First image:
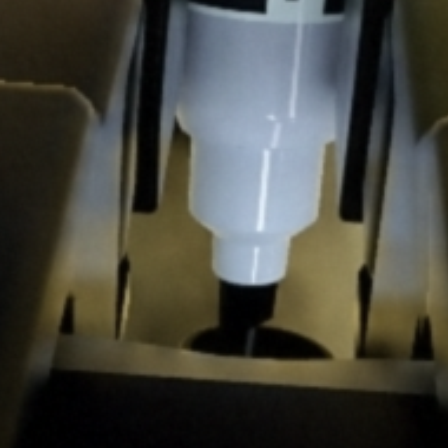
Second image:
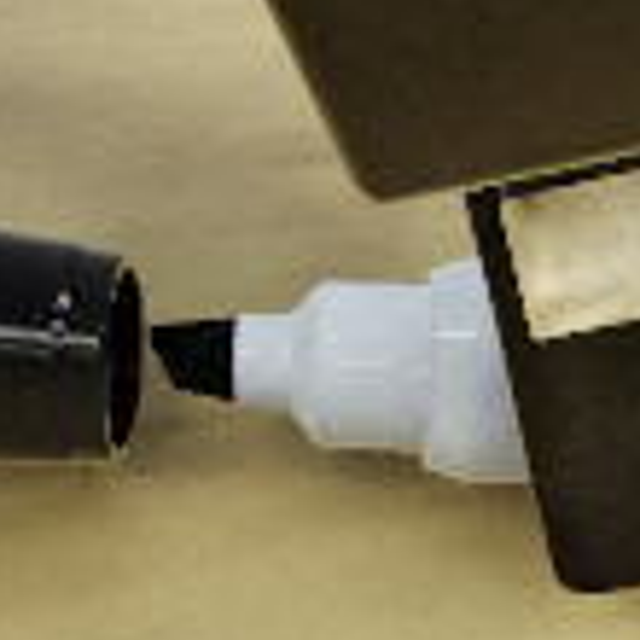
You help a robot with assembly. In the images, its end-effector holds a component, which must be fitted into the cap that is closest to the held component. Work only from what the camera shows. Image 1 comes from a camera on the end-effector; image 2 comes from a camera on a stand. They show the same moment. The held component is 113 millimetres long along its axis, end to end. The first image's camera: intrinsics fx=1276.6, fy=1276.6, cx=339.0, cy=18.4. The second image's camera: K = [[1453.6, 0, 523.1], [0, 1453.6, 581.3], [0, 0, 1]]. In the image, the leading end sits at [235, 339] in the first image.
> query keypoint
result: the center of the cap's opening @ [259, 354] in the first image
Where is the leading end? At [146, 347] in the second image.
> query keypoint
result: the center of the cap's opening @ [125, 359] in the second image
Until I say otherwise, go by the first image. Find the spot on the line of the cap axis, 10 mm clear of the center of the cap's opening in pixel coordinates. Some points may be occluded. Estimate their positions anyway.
[272, 253]
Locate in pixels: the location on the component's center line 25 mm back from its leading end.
[253, 82]
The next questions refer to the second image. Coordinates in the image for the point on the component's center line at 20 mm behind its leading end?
[417, 360]
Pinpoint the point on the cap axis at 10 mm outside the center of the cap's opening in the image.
[265, 372]
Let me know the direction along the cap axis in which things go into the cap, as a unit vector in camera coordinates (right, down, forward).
[-0.99, -0.08, -0.09]
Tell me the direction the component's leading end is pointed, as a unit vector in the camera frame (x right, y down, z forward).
[-0.99, -0.03, -0.12]
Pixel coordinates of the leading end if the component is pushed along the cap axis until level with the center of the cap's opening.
[131, 345]
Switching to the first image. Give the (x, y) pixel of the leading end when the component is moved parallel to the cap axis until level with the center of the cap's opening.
[233, 349]
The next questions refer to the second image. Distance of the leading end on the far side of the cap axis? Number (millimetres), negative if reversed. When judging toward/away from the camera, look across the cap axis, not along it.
+2.2
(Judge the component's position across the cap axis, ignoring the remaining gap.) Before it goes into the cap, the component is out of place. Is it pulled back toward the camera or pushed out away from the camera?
Pushed out
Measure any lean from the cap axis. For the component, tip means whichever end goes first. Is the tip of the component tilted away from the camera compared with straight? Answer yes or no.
no
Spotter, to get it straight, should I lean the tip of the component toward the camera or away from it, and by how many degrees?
Away from the camera, 2°
